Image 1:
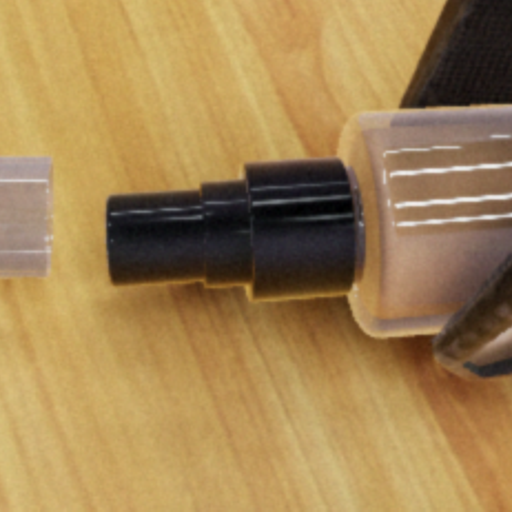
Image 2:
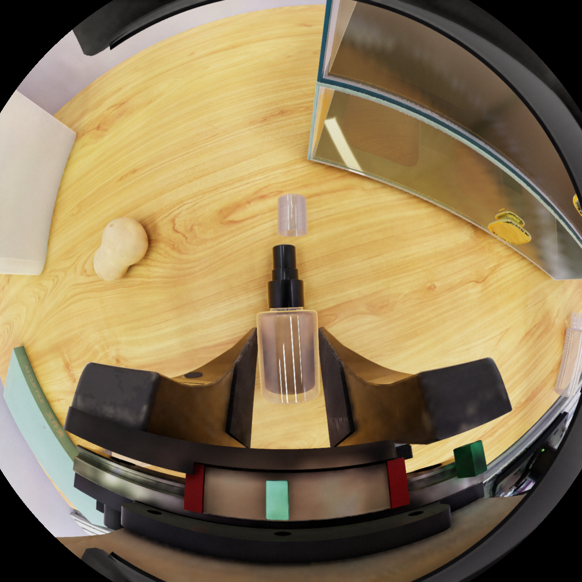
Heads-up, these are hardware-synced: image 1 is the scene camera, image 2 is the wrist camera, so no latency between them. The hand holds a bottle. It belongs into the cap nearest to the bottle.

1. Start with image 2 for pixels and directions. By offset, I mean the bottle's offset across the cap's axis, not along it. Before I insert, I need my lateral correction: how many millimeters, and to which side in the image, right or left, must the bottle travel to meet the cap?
5.6 mm, right

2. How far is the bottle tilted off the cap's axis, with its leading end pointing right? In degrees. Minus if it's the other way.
-1.4

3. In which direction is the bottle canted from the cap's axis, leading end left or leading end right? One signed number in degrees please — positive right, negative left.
-1.4

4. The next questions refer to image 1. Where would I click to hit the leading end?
[108, 240]

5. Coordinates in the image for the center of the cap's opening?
[50, 216]

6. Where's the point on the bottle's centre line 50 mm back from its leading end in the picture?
[415, 219]

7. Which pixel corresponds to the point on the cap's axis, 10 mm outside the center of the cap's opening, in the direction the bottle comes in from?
[113, 216]

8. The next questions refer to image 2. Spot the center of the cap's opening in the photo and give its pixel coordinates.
[292, 233]

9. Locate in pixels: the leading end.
[283, 247]

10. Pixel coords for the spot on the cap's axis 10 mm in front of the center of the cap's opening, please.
[292, 248]

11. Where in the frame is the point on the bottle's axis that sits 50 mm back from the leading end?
[287, 328]

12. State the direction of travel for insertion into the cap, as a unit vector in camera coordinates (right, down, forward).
[-0.02, -1.00, -0.01]

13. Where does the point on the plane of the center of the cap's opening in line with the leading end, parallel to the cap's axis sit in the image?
[283, 232]

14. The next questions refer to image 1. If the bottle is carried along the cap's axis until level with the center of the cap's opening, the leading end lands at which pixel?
[48, 241]

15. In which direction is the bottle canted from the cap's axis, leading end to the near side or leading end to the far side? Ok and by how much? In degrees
Far side, 3.3°

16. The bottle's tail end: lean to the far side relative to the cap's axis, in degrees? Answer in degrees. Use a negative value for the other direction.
-3.3
